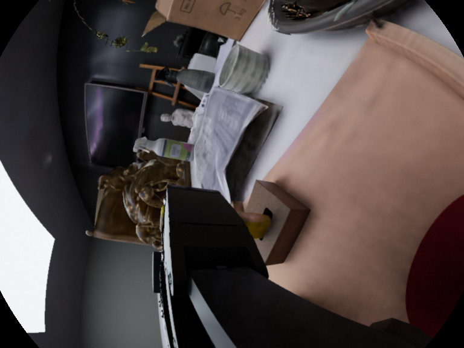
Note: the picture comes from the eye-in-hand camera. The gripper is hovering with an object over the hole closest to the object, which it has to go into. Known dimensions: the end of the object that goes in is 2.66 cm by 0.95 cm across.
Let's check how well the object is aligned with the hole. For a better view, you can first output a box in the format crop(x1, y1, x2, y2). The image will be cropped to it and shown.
crop(200, 180, 300, 280)
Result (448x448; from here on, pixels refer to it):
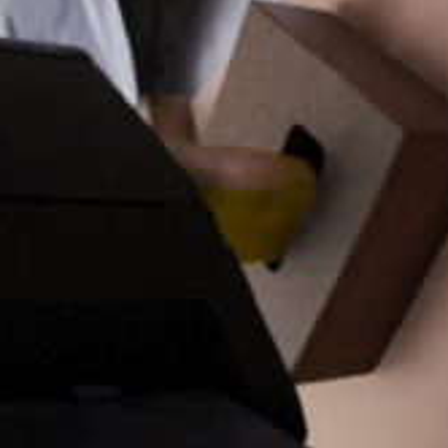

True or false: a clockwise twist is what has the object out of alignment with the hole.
True

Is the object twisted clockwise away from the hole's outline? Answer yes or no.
Yes

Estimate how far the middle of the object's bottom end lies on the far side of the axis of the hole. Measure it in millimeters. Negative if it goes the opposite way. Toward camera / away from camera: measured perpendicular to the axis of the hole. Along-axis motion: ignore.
-5

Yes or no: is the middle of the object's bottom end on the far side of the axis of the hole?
no

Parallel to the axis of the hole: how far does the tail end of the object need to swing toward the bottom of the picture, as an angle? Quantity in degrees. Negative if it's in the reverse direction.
0

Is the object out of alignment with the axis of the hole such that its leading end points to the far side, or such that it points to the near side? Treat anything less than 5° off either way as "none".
none

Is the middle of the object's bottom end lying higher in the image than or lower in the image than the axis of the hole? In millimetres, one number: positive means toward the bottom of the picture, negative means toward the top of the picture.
2

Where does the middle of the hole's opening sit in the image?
(284, 199)

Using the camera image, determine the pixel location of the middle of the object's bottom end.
(294, 210)

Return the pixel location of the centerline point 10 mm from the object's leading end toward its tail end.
(252, 210)

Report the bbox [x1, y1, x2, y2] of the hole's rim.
[246, 117, 328, 278]

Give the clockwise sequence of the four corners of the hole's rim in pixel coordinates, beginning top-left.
(294, 117), (328, 152), (274, 278), (246, 239)

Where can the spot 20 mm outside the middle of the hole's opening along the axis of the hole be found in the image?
(201, 197)

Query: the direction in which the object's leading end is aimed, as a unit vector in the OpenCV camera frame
[0.93, 0.13, 0.35]

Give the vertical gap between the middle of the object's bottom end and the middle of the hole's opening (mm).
1

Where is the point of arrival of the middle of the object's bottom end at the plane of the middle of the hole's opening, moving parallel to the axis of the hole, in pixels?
(297, 210)
